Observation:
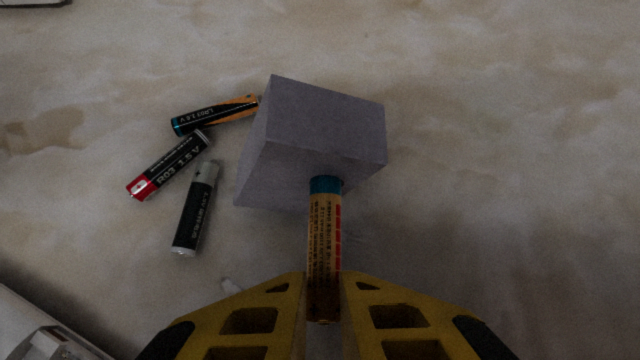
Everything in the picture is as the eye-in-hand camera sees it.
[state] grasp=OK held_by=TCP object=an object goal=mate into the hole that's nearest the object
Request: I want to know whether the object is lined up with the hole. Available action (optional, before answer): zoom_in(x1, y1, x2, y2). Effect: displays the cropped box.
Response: zoom_in(240, 140, 420, 320)
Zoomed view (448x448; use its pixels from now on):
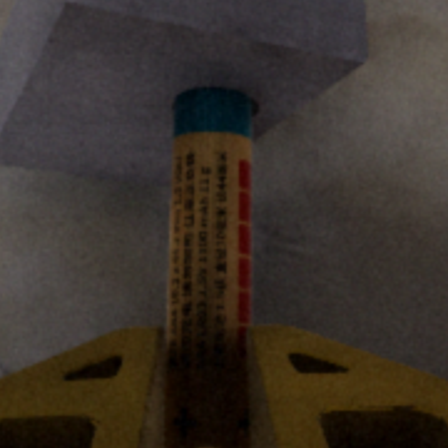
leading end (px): (213, 95)
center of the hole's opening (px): (215, 108)
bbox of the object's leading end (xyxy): [174, 82, 251, 106]
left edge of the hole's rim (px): (171, 107)
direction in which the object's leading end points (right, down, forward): [0.02, -0.95, 0.30]
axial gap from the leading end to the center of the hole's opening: 0.0008 m
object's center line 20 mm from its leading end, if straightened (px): (210, 248)
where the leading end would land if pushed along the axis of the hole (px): (213, 89)
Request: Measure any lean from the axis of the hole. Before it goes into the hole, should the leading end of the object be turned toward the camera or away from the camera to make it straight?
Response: away
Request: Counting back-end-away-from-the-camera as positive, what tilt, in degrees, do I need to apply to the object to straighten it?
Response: -4.7 degrees
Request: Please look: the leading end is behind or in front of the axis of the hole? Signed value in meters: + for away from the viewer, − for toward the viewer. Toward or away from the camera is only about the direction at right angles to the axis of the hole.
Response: -0.0068
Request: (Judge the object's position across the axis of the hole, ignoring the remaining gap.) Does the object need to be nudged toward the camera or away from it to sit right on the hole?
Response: Away from it
